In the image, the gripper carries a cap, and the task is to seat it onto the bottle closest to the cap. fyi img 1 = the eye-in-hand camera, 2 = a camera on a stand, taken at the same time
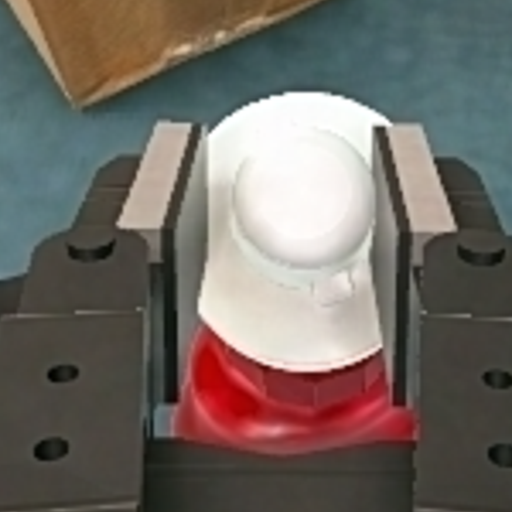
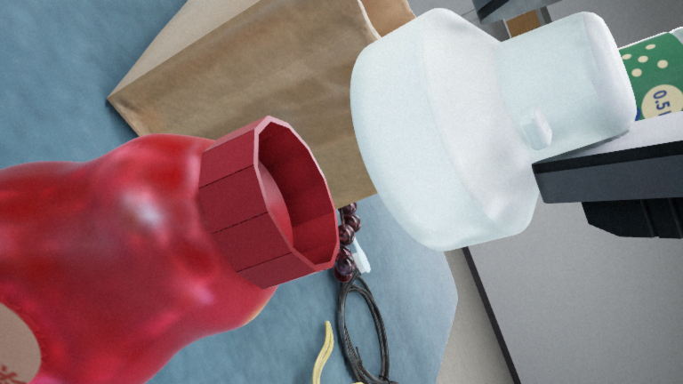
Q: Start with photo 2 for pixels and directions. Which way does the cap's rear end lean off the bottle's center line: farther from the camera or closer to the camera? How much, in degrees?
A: Closer, 16°

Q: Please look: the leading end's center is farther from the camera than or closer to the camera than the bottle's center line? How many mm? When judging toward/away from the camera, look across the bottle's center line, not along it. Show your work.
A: Photo 2: leading end at [417, 145], bottle at [301, 191]
Photo 1: leading end at [306, 238], bottle at [309, 286]
Let g be the gap along the axis, d the offset away from photo 2's camera, and s the offset downward in photo 2
s ≈ -0.2 mm
In photo 2 it looks 24.1 mm out along the axis: 0.92 g + 0.4 d = 24.1
In photo 1 it looks 7.7 mm out along the axis: 0.41 g + 0.91 d - 0.03 s = 7.7
Solving: g = 28.0 mm, d = -4.2 mm
So: Closer, 4.2 mm
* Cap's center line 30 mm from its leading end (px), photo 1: [304, 200]
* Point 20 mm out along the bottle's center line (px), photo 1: [308, 238]
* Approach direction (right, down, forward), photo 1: [0.03, 0.63, 0.78]
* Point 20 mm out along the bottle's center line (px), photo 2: [384, 159]
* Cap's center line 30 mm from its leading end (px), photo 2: [578, 81]
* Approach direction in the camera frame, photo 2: [-0.88, 0.34, 0.33]
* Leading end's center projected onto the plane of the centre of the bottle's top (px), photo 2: [294, 194]
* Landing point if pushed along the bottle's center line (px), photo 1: [308, 307]
